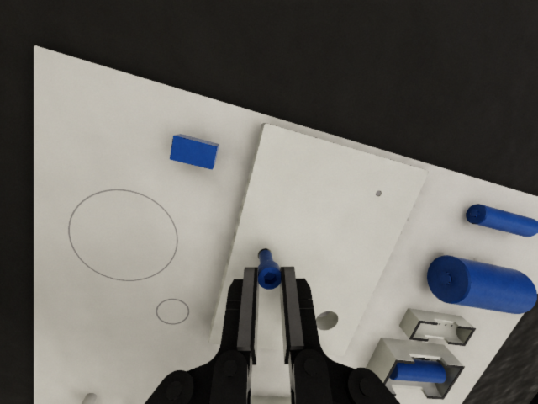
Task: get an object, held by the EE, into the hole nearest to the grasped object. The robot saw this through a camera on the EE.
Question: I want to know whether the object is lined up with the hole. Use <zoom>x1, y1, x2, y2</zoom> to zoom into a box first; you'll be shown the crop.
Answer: <zoom>220, 220, 320, 320</zoom>
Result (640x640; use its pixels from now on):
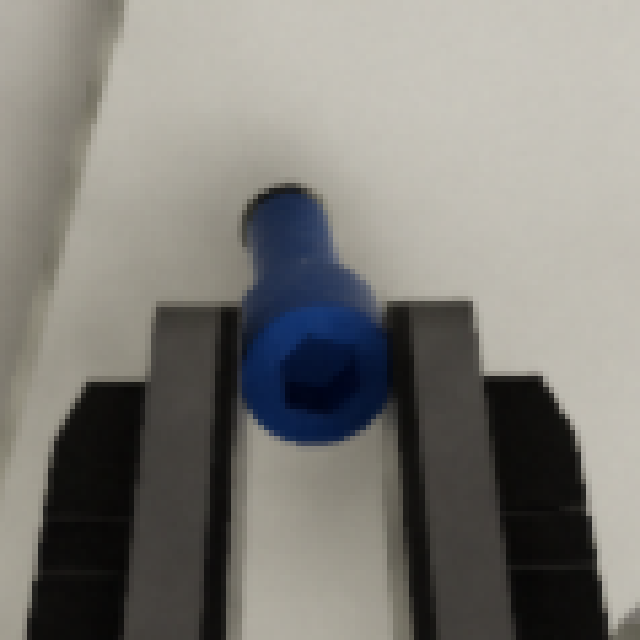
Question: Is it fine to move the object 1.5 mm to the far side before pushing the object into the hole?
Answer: No. Swing the object's rear end 6° to the far side, pivoting on its leading end. Then make that move, and guide it straight in.
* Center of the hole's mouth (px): [286, 227]
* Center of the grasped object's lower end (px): [288, 228]
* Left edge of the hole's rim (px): [241, 237]
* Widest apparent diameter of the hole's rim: 91 px
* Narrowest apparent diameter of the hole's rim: 78 px
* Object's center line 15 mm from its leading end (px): [303, 304]
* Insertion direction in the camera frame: [-0.13, -0.31, 0.94]
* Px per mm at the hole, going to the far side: 9.0
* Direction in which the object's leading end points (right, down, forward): [-0.10, -0.21, 0.97]
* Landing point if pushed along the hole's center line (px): [284, 213]
